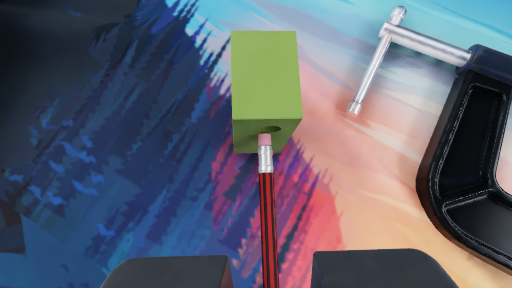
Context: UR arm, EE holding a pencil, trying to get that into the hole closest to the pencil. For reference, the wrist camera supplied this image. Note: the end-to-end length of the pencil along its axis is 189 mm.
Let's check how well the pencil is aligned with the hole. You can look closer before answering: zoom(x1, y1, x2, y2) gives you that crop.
zoom(200, 100, 300, 200)
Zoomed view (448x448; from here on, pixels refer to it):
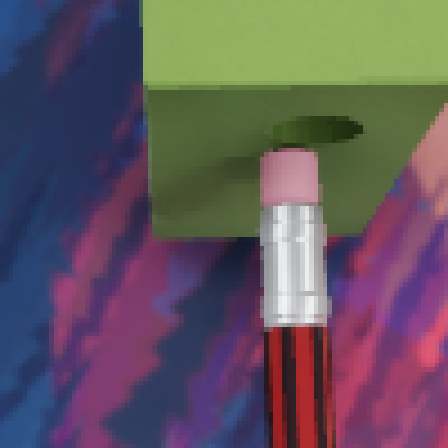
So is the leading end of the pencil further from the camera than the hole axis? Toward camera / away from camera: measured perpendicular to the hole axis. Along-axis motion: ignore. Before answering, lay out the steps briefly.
Leading end at [288, 153], hole at [315, 131]
Gap along the axis ≈ 0.9 mm
Pushed straight in, it lands at [288, 147]
Its miss has a component of 14.3 px further from the camera
Scale that way ≈ 2.35 px/mm
Offset = 14.3 / 2.35 = 6.1 mm
=> Yes
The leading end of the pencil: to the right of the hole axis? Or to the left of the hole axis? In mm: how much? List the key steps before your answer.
Leading end at [288, 153], hole at [315, 131]
Gap along the axis ≈ 0.9 mm
Pushed straight in, it lands at [288, 147]
Its miss has a component of 27.9 px to the left
Scale that way ≈ 8.07 px/mm
Offset = 27.9 / 8.07 = 3.5 mm
=> Left, 3.5 mm
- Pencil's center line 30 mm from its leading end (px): [299, 394]
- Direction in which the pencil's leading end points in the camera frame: [-0.04, -0.98, 0.20]
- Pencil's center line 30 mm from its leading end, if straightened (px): [300, 393]
